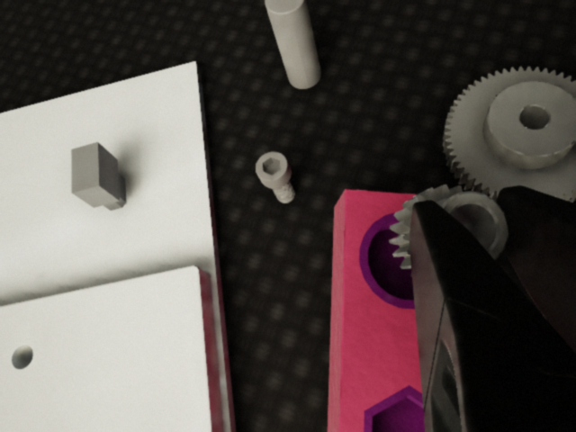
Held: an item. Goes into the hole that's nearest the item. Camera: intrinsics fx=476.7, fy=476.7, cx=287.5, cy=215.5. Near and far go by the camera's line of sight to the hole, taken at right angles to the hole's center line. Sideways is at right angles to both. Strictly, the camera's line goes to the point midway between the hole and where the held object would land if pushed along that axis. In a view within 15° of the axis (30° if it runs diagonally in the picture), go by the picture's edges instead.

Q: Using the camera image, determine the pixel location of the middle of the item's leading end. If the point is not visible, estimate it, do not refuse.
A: (433, 237)
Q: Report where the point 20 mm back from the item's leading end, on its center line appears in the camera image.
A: (471, 228)
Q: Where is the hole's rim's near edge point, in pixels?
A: (373, 278)
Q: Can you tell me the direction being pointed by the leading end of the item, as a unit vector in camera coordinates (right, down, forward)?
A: [-0.09, 0.14, 0.99]
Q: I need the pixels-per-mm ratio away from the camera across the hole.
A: 3.0
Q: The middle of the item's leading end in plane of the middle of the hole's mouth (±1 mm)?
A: no
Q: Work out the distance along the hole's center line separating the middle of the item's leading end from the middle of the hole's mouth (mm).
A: 32.0 mm
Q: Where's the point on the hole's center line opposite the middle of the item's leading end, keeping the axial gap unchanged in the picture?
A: (448, 237)
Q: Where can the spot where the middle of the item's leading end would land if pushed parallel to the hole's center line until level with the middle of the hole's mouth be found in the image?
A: (395, 259)
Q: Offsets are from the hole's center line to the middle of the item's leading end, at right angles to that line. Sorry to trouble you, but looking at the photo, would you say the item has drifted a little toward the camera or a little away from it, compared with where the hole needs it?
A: toward
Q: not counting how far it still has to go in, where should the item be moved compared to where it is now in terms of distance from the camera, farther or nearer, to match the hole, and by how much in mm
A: farther, 3.5 mm
